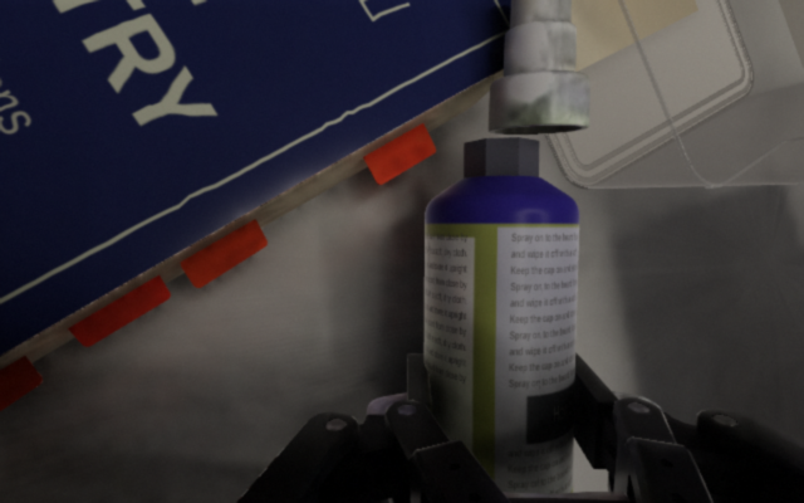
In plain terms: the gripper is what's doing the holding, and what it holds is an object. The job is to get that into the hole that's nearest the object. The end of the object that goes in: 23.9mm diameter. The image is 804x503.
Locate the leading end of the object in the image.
(500, 144)
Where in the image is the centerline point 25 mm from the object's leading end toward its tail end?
(499, 219)
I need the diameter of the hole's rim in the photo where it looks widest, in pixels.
88
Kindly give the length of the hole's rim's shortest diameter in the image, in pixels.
8
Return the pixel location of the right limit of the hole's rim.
(582, 127)
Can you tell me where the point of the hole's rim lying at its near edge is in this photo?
(539, 125)
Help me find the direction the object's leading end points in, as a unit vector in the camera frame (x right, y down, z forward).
[0.00, -1.00, -0.06]
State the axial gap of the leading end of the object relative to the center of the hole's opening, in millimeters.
4.0
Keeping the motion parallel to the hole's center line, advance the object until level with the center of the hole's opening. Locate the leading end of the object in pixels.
(500, 132)
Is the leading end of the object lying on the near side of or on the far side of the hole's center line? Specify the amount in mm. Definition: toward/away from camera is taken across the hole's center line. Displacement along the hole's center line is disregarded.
Hard to tell from this view: probably between 5.0 mm to the near side and 12.0 mm to the far side. I'd look again from closer, or from another side.
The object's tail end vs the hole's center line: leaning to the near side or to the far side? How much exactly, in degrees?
6° to the near side
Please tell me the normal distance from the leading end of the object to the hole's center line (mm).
11.7
